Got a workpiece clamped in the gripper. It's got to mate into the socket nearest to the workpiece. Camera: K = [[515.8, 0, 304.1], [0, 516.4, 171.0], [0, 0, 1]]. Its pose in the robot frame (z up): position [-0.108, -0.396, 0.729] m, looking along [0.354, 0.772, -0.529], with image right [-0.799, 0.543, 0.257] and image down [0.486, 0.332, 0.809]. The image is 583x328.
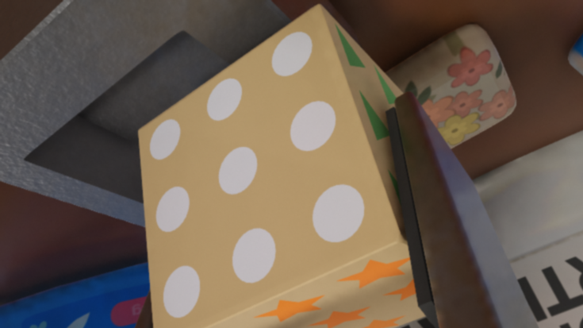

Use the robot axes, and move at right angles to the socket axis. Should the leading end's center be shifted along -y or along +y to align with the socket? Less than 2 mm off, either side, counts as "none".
-y
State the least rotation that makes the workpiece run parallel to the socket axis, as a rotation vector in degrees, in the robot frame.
[1, -3, 0]
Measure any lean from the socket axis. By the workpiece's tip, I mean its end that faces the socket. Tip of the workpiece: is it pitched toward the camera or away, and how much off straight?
Toward, 2.2°
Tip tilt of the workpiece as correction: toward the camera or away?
As correction, the tip should be tilted 2.2° away from the camera.
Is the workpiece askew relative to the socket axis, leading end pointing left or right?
right
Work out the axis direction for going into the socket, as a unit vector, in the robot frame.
[0.00, 0.00, -1.00]
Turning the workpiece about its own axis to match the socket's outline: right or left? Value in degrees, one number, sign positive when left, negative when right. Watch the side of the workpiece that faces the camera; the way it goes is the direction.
-0.7
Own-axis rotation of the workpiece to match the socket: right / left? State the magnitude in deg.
0.7° right
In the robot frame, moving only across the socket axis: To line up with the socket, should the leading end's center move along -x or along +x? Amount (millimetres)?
31 mm +x
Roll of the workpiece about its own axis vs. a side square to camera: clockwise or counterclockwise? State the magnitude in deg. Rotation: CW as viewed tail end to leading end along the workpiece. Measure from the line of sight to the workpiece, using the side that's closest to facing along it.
27.0° counterclockwise
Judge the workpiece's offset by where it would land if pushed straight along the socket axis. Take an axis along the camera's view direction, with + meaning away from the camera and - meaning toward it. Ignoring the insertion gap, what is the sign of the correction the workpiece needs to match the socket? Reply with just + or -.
+
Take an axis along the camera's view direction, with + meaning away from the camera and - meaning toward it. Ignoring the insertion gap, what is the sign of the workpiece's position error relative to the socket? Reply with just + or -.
-
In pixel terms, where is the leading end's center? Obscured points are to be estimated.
[288, 117]
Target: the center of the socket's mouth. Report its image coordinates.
[183, 144]
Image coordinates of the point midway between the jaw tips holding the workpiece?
[315, 207]
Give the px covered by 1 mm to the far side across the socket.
2.2
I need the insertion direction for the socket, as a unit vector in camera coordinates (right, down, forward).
[-0.26, -0.81, 0.53]
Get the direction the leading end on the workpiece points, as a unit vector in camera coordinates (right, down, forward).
[-0.22, -0.84, 0.50]
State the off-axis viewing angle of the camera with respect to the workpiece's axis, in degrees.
53.8
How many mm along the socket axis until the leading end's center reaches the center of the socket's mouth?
7 mm
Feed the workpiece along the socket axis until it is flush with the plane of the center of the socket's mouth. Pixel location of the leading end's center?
[281, 97]
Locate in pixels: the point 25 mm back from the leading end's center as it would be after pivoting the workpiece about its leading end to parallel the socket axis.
[313, 195]
